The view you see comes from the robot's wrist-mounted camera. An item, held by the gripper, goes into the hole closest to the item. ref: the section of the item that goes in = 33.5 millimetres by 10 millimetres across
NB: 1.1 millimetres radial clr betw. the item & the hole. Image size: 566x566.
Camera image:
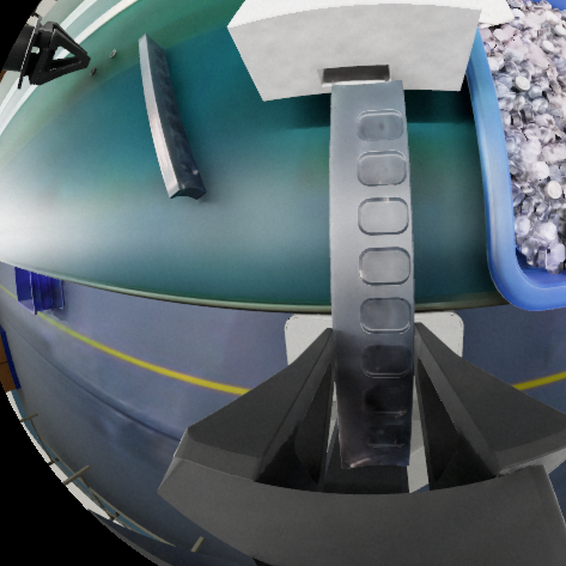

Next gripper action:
Swing the item's rear end 13° closer to the camera, pivoting on its leading end. Turn it 4° clockwise, as seen from its rear end. Move the item 6.4 mm left and 1.8 mm closer to the camera. Then slide it straight in.
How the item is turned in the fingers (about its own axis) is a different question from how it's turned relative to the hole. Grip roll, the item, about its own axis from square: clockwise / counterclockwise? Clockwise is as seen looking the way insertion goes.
counterclockwise
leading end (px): (367, 86)
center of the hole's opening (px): (354, 75)
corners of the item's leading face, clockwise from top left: (331, 84), (402, 78), (402, 90), (335, 95)
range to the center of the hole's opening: 14.2 cm
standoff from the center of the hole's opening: 6.8 mm
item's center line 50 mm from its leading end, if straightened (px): (369, 174)
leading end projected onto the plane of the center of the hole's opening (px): (367, 78)
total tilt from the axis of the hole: 13°
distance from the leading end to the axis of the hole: 6.6 mm
